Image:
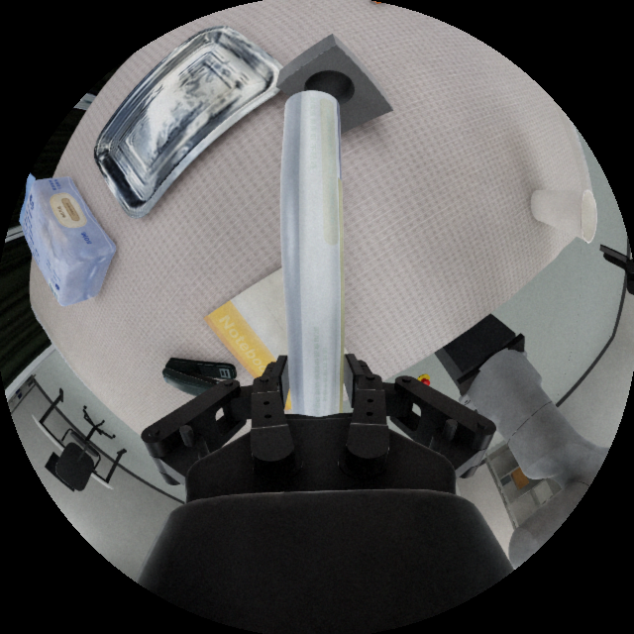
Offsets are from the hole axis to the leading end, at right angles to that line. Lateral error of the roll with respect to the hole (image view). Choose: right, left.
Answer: Left
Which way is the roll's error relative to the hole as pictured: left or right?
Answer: Left
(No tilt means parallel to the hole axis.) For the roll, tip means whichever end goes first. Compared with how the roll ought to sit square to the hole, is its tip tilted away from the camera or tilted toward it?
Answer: Toward it
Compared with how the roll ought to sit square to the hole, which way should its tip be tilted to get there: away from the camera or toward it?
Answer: Away from the camera
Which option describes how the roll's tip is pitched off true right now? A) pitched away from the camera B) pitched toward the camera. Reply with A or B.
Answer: B
